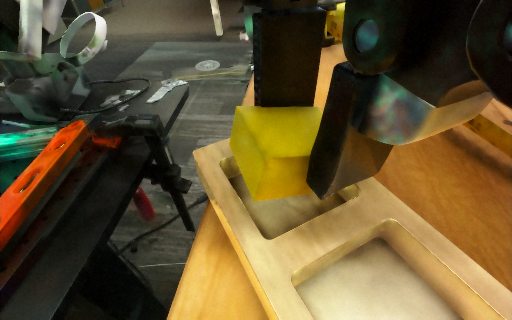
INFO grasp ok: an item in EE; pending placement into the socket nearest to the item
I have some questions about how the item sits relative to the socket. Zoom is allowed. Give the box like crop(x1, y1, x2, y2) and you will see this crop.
crop(150, 20, 450, 320)
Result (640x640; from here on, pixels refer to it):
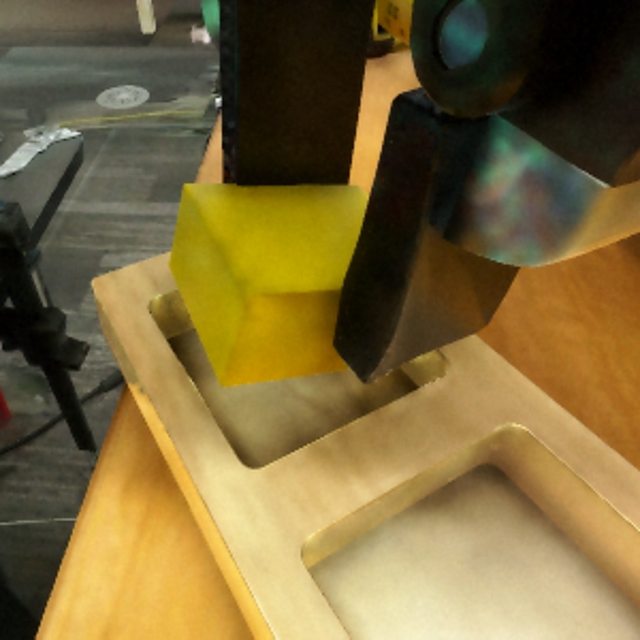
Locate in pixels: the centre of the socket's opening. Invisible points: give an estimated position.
(289, 333)
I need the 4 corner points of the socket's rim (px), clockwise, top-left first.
(143, 304), (317, 238), (458, 368), (247, 476)
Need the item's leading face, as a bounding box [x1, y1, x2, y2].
[166, 258, 414, 389]
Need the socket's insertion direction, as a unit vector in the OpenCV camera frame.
[0.05, 0.72, 0.69]
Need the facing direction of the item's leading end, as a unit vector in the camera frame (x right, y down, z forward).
[-0.19, 0.78, 0.60]
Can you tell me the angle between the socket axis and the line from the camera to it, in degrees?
42.7 deg
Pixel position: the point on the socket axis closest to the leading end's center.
(290, 305)
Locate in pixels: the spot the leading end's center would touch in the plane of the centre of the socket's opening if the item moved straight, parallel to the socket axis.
(284, 341)
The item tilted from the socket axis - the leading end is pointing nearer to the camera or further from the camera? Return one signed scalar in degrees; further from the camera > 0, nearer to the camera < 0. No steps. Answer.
-7.7
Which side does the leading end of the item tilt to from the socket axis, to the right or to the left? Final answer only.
Left
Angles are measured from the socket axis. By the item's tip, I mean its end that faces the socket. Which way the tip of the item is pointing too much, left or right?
It points too much to the left.
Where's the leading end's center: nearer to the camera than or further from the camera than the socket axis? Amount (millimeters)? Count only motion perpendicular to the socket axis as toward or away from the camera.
Nearer, 1.7 mm
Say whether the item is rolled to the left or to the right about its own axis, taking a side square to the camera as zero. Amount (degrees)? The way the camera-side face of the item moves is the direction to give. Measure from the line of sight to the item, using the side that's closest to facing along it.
Right, 35.8 deg
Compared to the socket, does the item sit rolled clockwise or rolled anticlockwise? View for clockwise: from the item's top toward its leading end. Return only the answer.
Clockwise
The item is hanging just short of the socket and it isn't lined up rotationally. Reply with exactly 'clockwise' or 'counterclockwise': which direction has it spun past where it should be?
clockwise
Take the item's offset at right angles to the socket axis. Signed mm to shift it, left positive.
-0.9 mm
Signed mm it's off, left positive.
0.9 mm
